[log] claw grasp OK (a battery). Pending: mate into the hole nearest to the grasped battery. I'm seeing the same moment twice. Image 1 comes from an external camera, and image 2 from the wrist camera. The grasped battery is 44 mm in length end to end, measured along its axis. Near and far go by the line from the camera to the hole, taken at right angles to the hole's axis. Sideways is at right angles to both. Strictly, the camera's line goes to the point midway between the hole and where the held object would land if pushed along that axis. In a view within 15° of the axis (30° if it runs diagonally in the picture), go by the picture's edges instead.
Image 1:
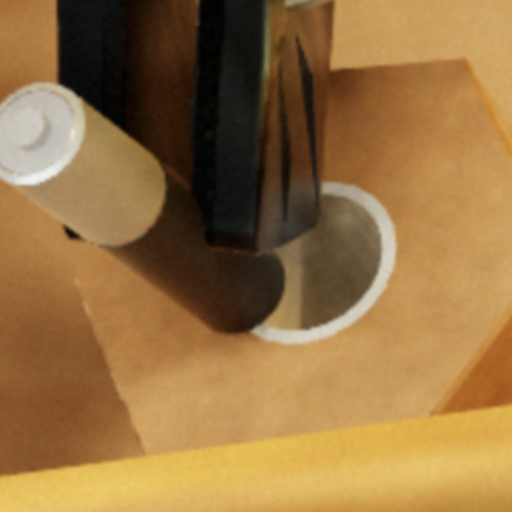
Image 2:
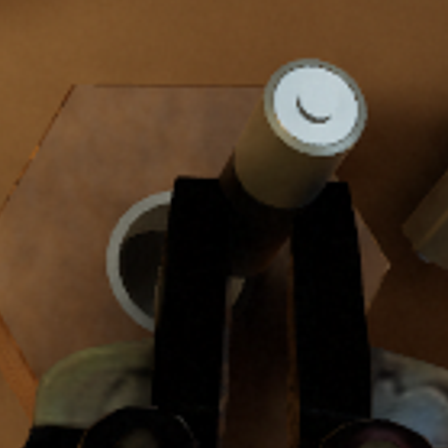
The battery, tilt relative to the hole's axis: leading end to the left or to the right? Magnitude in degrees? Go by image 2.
1.6 degrees left
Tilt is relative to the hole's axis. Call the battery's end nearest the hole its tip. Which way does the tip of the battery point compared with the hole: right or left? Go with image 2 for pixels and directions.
Left
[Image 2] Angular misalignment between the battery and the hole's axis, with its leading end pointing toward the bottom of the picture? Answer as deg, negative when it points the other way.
9.0
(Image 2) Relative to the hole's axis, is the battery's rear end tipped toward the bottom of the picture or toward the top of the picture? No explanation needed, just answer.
Up
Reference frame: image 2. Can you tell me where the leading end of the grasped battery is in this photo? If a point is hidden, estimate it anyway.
(234, 239)
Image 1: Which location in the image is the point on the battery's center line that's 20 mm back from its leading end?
(147, 218)
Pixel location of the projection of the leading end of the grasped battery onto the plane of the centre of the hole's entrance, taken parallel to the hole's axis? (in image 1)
(243, 292)
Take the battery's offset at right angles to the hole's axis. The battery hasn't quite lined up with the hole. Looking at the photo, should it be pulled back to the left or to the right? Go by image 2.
It should be pulled back to the left.
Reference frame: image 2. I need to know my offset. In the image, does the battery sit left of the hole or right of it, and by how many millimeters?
Right of it, 6.6 mm
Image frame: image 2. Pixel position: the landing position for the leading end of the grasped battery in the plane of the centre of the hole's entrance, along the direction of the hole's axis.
(234, 239)
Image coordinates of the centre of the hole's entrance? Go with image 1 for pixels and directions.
(308, 261)
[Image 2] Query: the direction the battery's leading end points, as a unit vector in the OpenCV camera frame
[-0.10, 0.39, 0.92]
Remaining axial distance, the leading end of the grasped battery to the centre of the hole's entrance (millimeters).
0.7 mm
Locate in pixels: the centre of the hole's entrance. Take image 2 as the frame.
(181, 264)
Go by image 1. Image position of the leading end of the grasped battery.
(240, 288)
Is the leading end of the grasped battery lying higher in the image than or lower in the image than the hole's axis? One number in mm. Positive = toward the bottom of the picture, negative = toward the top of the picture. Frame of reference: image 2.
-3.1
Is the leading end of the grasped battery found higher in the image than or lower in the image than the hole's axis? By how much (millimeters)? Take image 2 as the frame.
3.1 mm higher
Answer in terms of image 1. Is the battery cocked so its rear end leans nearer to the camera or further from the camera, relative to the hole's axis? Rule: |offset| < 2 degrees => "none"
Nearer
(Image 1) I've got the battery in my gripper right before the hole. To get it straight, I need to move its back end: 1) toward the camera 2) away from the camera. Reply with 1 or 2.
2
